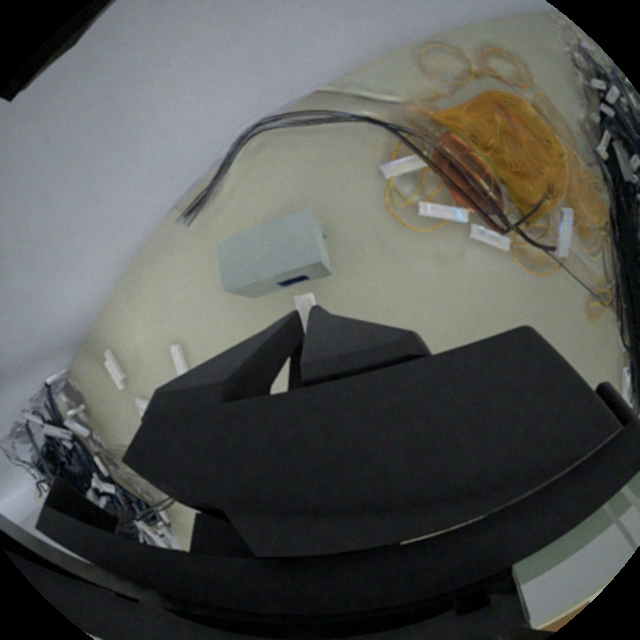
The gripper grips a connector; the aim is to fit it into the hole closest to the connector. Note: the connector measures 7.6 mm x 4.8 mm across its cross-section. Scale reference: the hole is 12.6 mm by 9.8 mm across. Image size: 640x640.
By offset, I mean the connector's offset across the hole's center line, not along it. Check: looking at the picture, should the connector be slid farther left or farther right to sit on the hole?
Farther left
